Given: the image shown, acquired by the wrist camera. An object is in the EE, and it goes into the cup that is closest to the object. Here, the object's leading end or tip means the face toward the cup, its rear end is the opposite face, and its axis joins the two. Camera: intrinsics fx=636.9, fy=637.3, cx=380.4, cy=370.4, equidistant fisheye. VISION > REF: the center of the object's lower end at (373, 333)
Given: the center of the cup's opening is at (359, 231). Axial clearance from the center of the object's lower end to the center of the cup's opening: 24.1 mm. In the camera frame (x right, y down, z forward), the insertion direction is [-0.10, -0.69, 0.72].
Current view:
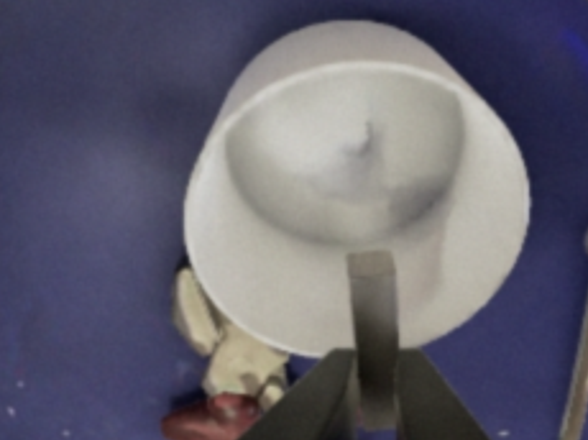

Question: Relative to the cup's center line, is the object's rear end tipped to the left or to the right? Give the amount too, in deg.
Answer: Right, 0.5°
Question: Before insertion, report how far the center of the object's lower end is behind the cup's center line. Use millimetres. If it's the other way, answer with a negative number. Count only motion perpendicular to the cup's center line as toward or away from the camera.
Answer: 5.4
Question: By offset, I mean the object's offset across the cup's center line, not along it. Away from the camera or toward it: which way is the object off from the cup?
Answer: away
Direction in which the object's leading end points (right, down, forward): [-0.11, -0.67, 0.73]
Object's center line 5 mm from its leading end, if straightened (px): (376, 353)
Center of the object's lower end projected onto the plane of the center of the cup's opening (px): (362, 254)
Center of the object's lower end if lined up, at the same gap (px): (370, 308)
